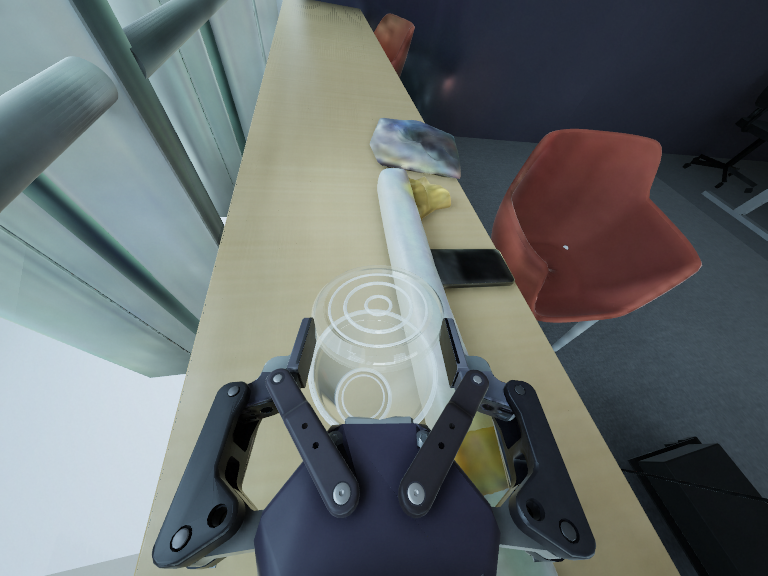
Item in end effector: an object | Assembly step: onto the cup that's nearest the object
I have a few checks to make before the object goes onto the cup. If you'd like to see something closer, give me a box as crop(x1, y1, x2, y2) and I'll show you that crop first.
crop(230, 170, 580, 520)
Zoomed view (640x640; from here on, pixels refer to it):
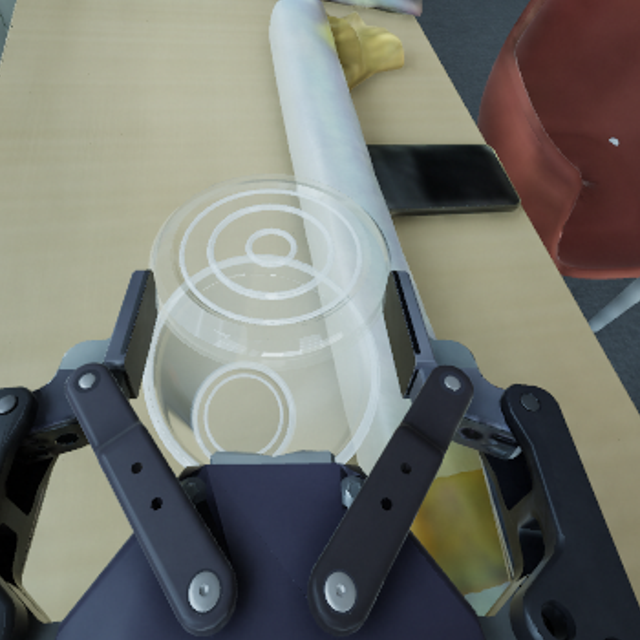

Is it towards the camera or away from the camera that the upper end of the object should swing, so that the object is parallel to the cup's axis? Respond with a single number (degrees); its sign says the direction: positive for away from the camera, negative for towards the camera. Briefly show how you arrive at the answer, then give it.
Lower end at (271, 260)
10 mm back along its center line: (271, 243)
If it were straight, that would be at (274, 248)
The difference has a component of 4.0 px away from the camera
At about 2.18 px/mm, that's 4.0 / 2.18 = 1.8 mm
Its upper end leans asin(1.8 / 10) = 10° that way, so its lower end points towards the camera
Answer: -10

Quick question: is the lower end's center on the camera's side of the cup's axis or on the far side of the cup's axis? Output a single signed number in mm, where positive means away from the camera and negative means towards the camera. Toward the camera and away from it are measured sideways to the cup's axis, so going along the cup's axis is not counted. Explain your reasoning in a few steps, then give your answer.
Lower end at (271, 260), cup at (266, 356)
Gap along the axis ≈ 14.8 mm
Pushed straight on, it lands at (267, 276)
Its miss has a component of 76.4 px away from the camera
Scale that way ≈ 2.28 px/mm
Offset = 76.4 / 2.28 = 33.5 mm
Answer: 33.5

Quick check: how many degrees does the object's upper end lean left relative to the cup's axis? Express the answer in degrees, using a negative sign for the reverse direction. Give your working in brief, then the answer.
Lower end at (271, 260)
10 mm back along its center line: (271, 243)
If it were straight, that would be at (274, 248)
The difference has a component of 4.3 px left
At about 2.54 px/mm, that's 4.3 / 2.54 = 1.7 mm
Its upper end leans asin(1.7 / 10) = 10° that way, so its lower end points right
Answer: 10
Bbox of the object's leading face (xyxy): [149, 186, 390, 370]
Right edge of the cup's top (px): (380, 393)
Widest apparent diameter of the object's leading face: 241 px
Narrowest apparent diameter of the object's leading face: 184 px
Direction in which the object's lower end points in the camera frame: [-0.02, 0.73, 0.68]
